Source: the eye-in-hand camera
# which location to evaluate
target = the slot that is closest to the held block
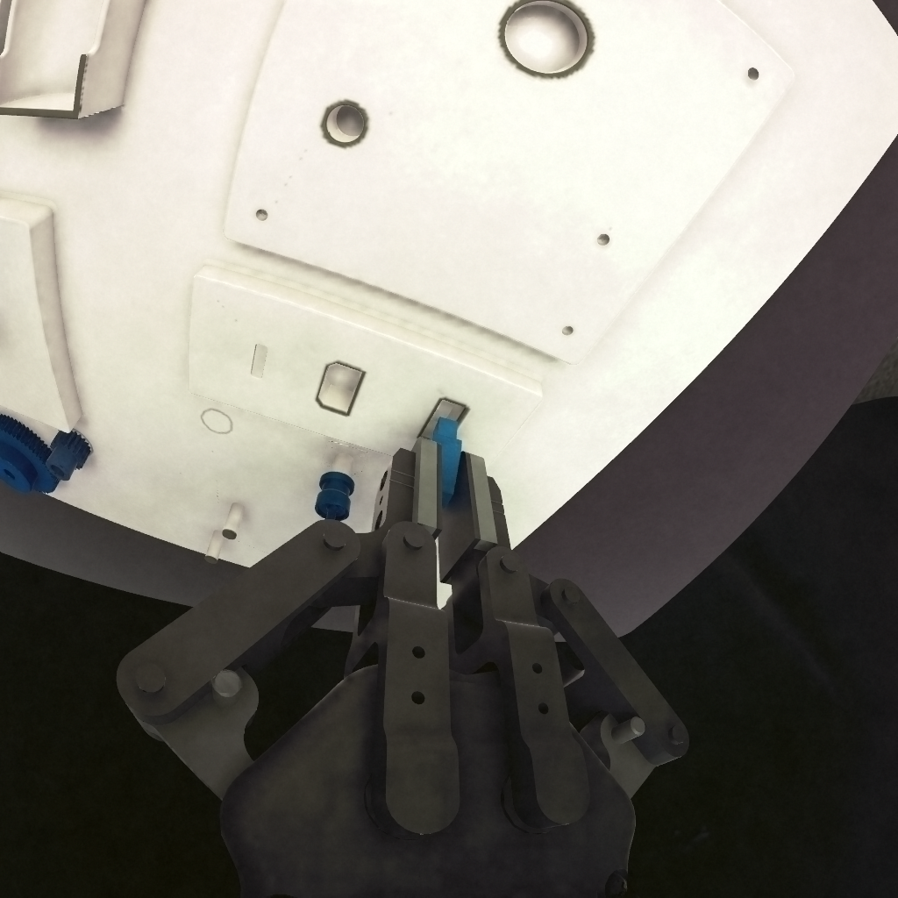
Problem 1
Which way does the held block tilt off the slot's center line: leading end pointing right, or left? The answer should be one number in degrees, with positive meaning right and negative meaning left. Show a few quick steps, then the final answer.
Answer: Leading end at (441,435)
10 mm back along its center line: (438,458)
If it were straight, that would be at (440,457)
The difference has a component of 1.3 px left
At about 3.06 px/mm, that's 1.3 / 3.06 = 0.4 mm
Its rear end leans asin(0.4 / 10) = 2° that way, so its leading end points right
Answer: 2

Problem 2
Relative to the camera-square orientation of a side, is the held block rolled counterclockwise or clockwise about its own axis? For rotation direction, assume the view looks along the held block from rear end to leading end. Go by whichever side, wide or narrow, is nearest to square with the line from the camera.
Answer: clockwise

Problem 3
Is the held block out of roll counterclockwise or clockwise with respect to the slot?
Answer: counterclockwise

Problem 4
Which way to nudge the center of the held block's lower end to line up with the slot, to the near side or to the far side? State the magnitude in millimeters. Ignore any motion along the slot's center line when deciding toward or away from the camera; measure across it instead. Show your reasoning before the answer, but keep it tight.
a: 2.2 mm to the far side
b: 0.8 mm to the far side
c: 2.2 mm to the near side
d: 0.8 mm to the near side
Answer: Leading end at (441,435), slot at (442,423)
Gap along the axis ≈ 3.5 mm
Pushed straight in, it lands at (441,428)
Its miss has a component of 4.5 px to the far side
Scale that way ≈ 2.03 px/mm
Offset = 4.5 / 2.03 = 2.2 mm
Answer: c

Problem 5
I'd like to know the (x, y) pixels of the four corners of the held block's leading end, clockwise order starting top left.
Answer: (439,416), (458,421), (443,453), (425,448)

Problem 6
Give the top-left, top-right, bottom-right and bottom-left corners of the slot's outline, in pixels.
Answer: (442,399), (466,407), (441,445), (419,438)

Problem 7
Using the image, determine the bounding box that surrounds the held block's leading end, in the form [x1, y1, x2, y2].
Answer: [425, 416, 458, 453]

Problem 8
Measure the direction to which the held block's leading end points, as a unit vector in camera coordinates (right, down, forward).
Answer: [0.07, -0.77, 0.63]
